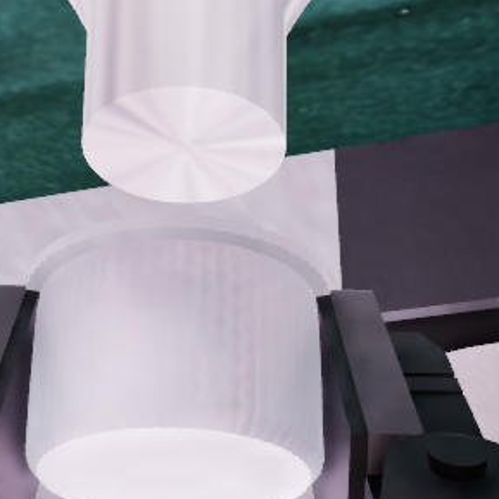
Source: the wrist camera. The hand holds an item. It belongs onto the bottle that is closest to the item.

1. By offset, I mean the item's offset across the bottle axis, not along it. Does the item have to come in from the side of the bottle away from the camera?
No
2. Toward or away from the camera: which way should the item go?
Away from the camera
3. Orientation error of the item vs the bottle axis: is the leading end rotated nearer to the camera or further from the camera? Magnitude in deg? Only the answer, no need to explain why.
1.4 degrees nearer
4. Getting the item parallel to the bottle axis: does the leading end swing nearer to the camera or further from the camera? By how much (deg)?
1.4 degrees further
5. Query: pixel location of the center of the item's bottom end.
(178, 289)
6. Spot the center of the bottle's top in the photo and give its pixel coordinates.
(183, 149)
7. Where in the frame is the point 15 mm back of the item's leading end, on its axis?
(175, 414)
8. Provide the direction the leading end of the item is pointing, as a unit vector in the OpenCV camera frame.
[0.03, -0.83, 0.56]
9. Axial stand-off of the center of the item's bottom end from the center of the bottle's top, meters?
0.0226 m
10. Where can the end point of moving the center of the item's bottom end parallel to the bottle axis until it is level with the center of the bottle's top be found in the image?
(182, 127)
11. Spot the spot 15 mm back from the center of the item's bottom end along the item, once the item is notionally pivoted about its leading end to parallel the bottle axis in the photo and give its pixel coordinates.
(175, 412)
